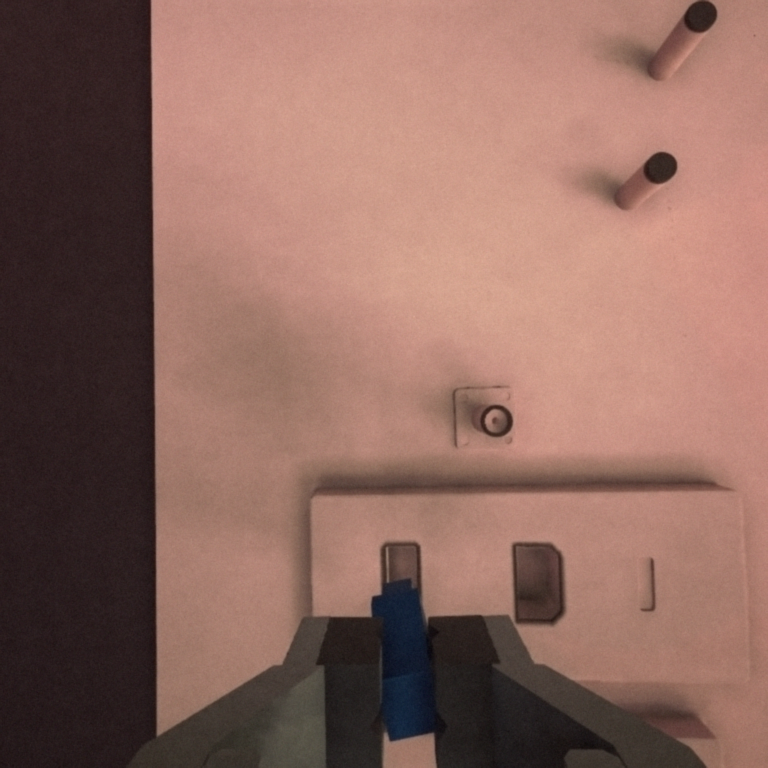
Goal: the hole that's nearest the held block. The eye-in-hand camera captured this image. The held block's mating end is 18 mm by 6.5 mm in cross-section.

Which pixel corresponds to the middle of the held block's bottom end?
(406, 621)
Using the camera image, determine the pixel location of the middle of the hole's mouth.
(402, 583)
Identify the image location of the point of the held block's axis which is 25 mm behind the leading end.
(410, 700)
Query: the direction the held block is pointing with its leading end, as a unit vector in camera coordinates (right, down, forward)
[0.03, 0.04, 1.00]
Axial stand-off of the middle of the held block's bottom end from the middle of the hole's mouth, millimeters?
26.4 mm
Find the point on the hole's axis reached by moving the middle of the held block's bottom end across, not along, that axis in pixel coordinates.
(400, 636)
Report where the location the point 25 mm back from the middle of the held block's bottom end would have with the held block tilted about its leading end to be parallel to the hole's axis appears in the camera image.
(406, 703)
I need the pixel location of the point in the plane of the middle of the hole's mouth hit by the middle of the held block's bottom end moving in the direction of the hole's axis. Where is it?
(407, 571)
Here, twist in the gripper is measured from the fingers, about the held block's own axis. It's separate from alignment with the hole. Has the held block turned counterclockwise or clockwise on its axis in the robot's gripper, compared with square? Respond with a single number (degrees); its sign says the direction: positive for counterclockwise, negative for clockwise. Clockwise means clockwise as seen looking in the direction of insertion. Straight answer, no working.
+12.8
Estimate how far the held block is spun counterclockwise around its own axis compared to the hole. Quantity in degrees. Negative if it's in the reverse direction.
+12.7
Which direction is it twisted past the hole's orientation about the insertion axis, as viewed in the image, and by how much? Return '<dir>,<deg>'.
counterclockwise,12.7
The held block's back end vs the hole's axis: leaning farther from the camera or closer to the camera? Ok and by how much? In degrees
closer, 0.8°
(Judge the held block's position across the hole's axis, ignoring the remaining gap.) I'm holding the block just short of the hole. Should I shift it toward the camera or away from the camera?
I should shift it away from the camera.
